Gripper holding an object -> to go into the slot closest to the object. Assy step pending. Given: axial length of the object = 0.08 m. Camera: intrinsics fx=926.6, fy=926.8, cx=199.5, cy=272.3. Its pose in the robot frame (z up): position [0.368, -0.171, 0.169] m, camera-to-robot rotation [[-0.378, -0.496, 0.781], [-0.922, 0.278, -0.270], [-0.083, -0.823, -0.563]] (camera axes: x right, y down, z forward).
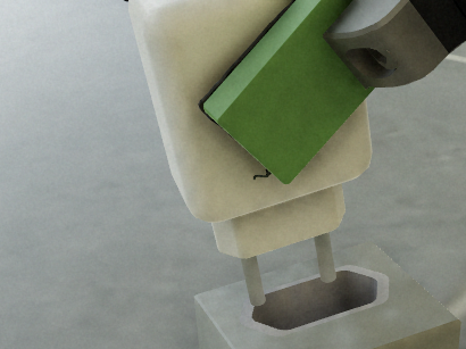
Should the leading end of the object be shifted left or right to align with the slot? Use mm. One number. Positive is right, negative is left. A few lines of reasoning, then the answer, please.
Leading end at (293, 289), slot at (315, 299)
Gap along the axis ≈ 2.8 mm
Pushed straight in, it lands at (293, 298)
Its miss has a component of 22.1 px left
Scale that way ≈ 4.1 px/mm
Offset = 22.1 / 4.1 = 5.4 mm
=> 5.4

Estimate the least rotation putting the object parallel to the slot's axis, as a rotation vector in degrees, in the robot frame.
[7, -1, 0]

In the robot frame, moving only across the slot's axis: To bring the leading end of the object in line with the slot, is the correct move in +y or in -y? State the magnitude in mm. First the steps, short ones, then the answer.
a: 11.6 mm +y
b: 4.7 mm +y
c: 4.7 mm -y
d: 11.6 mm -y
Move right ≈ 5.4 mm, along [-0.45, -0.89, 0.00]
Move away from the camera ≈ -0.3 mm, along [0.89, -0.45, 0.00]
y: 5.4 × -0.89 + -0.3 × -0.45 = -4.7 mm
=> c

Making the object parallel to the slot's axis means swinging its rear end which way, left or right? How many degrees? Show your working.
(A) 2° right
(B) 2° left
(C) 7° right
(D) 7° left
Leading end at (293, 289)
50 mm back along its center line: (258, 106)
If it were straight, that would be at (287, 99)
The difference has a component of 28.7 px left
At about 4.7 px/mm, that's 28.7 / 4.7 = 6.1 mm
Its rear end leans asin(6.1 / 50) = 7° that way, so its leading end points right
=> C

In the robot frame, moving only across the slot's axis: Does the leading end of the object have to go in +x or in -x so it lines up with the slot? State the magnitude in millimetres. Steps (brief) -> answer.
Move right ≈ 5.4 mm, along [-0.45, -0.89, 0.00]
Move away from the camera ≈ -0.3 mm, along [0.89, -0.45, 0.00]
x: 5.4 × -0.45 + -0.3 × 0.89 = -2.7 mm
=> -x, 2.7 mm

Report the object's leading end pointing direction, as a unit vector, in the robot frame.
[-0.02, -0.13, -0.99]

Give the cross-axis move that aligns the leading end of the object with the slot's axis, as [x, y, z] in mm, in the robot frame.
[-2.7, -4.7, 0.0]

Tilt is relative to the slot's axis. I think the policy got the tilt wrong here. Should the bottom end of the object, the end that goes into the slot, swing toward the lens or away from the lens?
toward

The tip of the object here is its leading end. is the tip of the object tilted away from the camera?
yes

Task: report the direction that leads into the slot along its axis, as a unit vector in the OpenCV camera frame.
[0.08, 0.82, 0.56]

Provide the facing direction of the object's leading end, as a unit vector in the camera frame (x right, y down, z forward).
[0.21, 0.79, 0.58]

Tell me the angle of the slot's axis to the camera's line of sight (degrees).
54°

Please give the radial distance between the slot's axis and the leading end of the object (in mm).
5.4 mm
